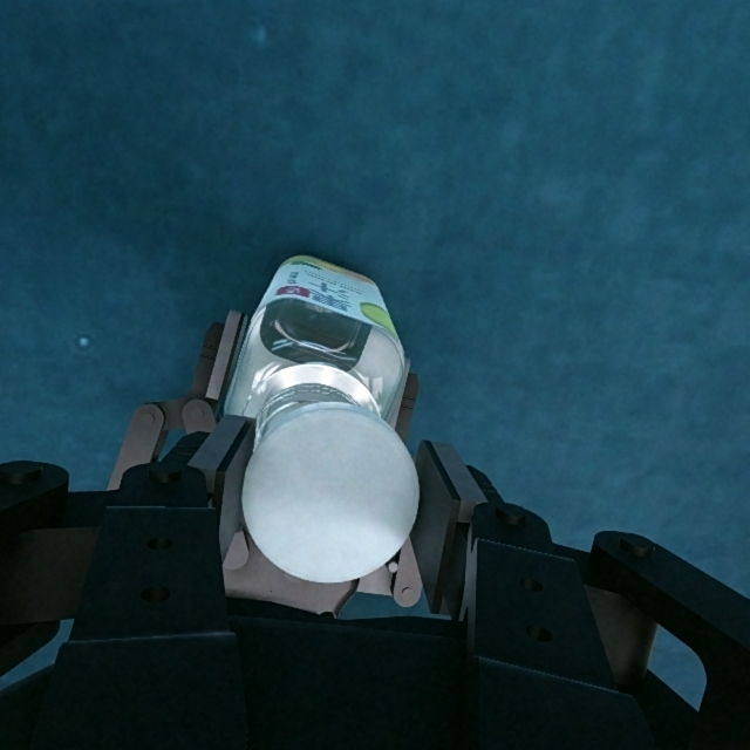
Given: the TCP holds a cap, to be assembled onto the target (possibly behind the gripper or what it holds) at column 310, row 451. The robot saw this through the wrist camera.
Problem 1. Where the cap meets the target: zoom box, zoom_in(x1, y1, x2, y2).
zoom_in(210, 300, 550, 640)
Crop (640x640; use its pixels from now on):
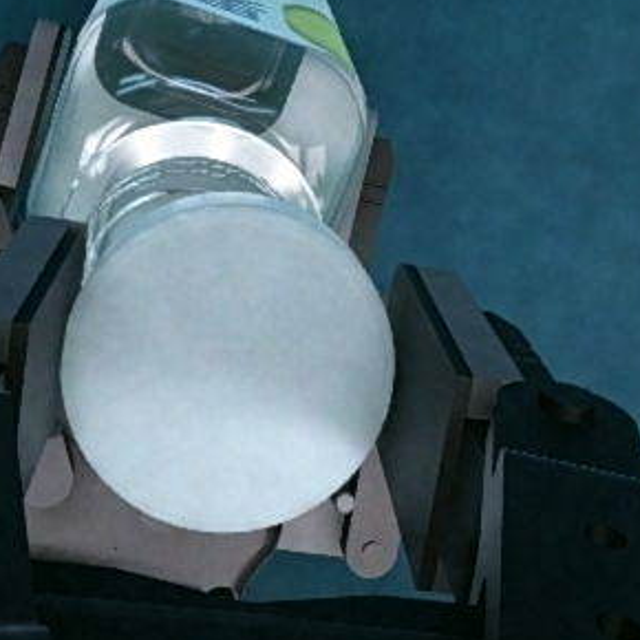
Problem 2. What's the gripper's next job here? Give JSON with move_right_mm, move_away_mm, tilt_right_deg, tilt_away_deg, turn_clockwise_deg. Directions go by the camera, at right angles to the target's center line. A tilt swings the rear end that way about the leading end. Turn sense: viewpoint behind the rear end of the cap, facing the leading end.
{"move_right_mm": -5.8, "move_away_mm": 7.5, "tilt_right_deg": 0, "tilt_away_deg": 16, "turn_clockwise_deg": 0}
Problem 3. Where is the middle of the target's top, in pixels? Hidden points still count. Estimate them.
(189, 285)
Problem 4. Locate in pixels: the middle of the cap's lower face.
(228, 347)
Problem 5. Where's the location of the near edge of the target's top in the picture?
(193, 186)
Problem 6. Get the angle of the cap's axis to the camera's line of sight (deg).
14
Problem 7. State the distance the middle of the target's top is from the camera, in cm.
17.2 cm
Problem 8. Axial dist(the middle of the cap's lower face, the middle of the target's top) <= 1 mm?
No
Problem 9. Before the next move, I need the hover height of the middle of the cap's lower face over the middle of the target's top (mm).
31.8
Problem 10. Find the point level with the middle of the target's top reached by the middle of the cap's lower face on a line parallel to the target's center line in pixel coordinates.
(229, 241)
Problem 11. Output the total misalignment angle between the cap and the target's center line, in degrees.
16
